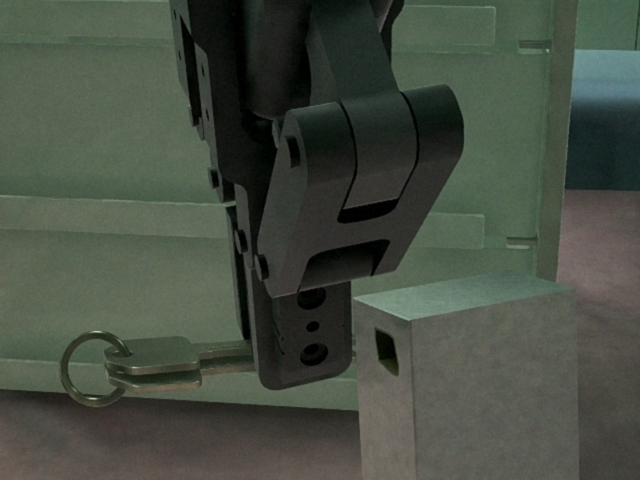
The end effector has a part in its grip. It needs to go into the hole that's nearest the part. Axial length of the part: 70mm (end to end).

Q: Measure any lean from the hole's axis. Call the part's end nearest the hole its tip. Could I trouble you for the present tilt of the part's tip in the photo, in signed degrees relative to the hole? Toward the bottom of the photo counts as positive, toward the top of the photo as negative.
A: +6.2°
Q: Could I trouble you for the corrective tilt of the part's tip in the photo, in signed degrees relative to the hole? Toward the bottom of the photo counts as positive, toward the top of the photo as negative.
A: -6.2°
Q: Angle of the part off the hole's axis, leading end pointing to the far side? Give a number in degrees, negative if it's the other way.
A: -6.0
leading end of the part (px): [356, 347]
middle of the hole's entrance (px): [386, 351]
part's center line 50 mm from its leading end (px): [150, 363]
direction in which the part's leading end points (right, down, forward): [0.95, -0.04, 0.31]
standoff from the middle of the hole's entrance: 0.008 m
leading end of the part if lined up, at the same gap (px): [357, 357]
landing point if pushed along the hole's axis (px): [385, 341]
